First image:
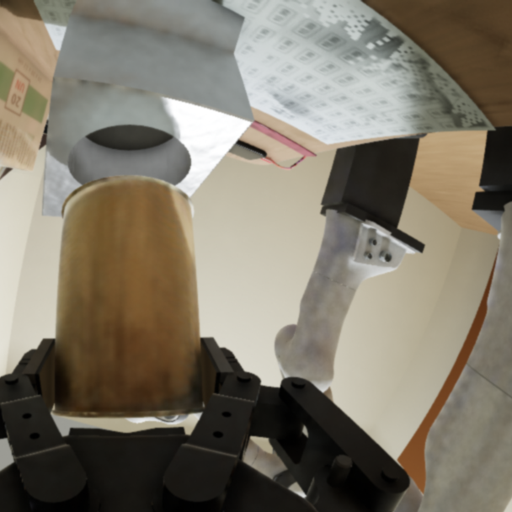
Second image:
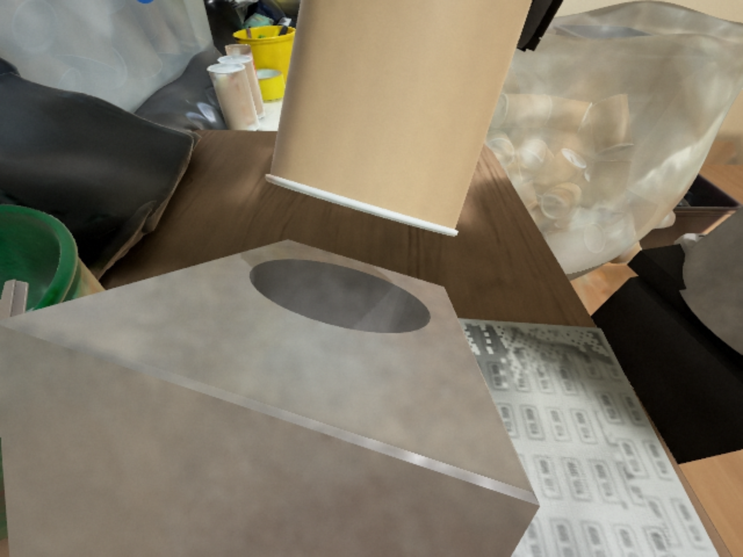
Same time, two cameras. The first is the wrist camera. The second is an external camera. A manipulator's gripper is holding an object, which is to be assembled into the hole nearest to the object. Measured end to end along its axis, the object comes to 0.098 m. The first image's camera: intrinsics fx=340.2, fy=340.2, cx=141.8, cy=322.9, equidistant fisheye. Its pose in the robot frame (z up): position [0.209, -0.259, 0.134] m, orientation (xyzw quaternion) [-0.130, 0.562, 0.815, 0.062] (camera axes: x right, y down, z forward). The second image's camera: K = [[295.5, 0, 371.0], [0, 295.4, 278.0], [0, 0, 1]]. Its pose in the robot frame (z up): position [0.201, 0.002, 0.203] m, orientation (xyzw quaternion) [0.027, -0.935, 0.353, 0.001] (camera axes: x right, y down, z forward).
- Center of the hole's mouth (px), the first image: (129,165)
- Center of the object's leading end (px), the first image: (127,212)
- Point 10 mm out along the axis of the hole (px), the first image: (129,180)
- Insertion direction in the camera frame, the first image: [-0.01, -0.98, 0.19]
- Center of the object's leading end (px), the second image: (363,209)
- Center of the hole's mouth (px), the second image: (344,288)
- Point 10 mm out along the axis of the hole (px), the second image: (351,264)
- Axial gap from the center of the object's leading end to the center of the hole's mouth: 30 mm
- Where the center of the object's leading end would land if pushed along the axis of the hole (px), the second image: (342,288)
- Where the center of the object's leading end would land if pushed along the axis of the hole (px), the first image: (128,165)
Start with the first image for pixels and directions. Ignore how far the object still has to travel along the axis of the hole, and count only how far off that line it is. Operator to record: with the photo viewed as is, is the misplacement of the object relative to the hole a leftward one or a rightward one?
Leftward
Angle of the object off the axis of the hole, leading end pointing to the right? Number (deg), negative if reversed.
-1
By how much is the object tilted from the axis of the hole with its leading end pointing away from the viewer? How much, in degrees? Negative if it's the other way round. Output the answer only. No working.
1
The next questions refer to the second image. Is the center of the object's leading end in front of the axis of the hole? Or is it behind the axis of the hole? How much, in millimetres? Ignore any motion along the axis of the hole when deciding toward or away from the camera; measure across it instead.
0 mm
